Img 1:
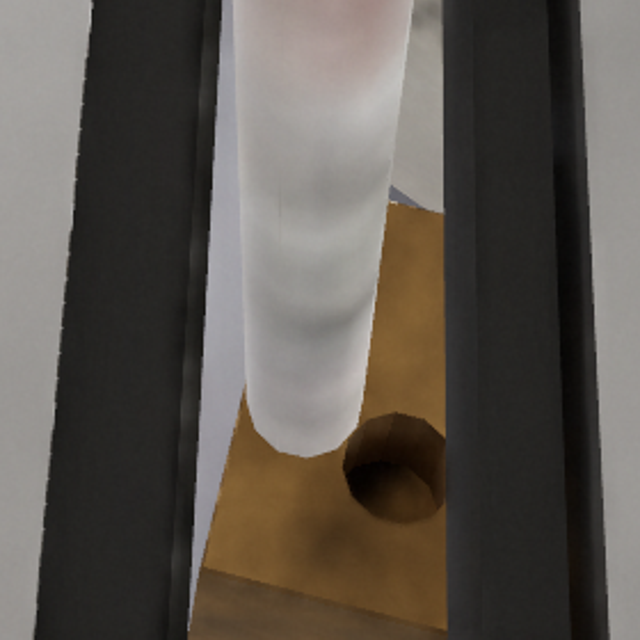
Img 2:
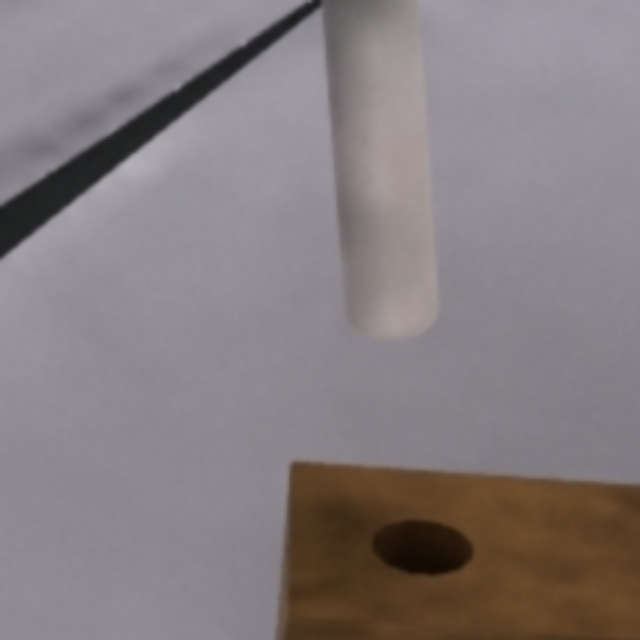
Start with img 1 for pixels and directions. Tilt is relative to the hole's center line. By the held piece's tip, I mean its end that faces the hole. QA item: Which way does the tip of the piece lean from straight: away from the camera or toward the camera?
The tip leans 8.6° away from the camera.

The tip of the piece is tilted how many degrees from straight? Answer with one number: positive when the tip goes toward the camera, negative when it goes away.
-8.6°

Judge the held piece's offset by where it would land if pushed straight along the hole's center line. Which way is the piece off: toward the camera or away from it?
Toward the camera, 4.4 mm.

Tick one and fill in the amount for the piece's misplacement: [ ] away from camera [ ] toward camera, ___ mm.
Toward camera, 4.4 mm

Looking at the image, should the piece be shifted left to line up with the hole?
No

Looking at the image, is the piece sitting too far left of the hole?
Yes

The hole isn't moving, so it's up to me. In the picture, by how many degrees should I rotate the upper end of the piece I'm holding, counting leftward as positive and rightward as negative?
-2.2°

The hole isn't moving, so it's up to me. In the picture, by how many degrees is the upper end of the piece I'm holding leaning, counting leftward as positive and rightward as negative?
2.2°
